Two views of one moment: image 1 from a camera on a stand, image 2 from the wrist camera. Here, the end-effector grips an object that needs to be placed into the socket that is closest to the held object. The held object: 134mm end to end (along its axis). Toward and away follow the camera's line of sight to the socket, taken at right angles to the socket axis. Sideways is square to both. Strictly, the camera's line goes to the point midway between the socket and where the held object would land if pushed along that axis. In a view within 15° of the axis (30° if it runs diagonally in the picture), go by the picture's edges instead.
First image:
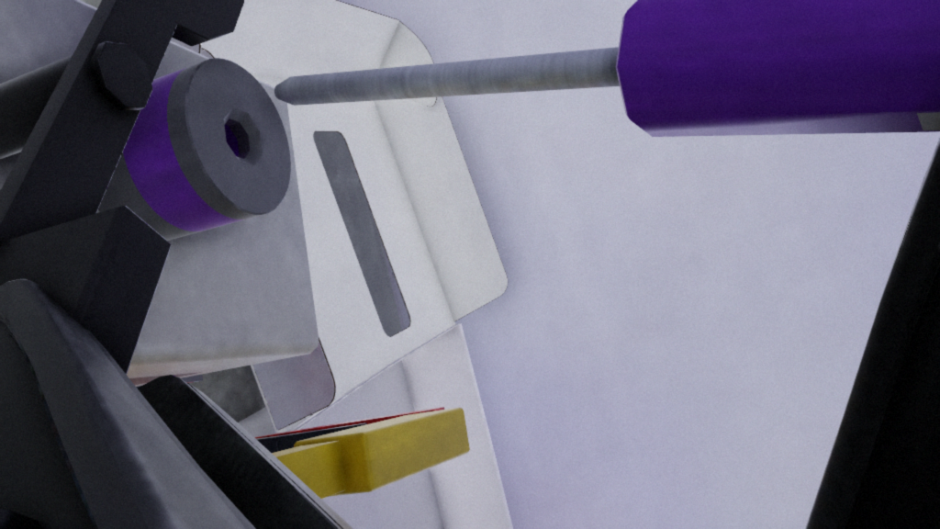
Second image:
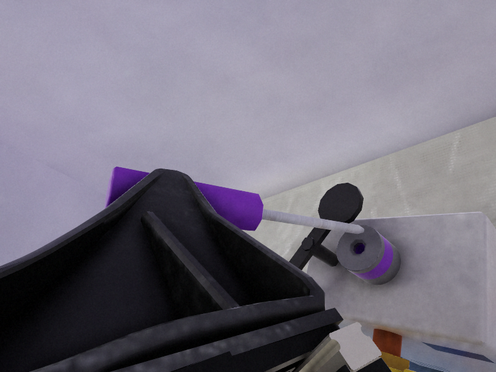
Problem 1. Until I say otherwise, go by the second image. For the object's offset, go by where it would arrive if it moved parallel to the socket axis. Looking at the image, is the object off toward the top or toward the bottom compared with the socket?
It's off toward the top of the image.

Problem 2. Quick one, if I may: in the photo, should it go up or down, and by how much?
Down, 9.3 mm

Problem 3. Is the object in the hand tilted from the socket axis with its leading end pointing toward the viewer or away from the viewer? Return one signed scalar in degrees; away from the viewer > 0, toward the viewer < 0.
-1

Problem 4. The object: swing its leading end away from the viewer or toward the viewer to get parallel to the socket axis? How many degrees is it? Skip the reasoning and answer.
Away, 1 deg

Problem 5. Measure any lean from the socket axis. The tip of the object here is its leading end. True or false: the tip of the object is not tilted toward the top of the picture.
False

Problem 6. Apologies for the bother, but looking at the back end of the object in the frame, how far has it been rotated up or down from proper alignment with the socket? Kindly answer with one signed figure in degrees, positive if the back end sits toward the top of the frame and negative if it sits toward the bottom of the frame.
-21°
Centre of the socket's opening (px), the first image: [243, 136]
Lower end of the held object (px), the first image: [279, 92]
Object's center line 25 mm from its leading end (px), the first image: [382, 84]
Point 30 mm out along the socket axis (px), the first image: [393, 88]
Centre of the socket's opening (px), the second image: [357, 247]
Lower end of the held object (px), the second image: [362, 230]
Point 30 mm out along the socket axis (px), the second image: [328, 225]
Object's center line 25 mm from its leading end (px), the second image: [328, 224]
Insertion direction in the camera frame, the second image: [0.69, 0.48, 0.53]
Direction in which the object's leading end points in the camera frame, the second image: [0.88, 0.18, 0.45]
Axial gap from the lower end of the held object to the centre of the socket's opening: 5.3 mm
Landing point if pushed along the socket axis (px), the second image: [367, 234]
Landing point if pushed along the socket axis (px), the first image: [255, 100]
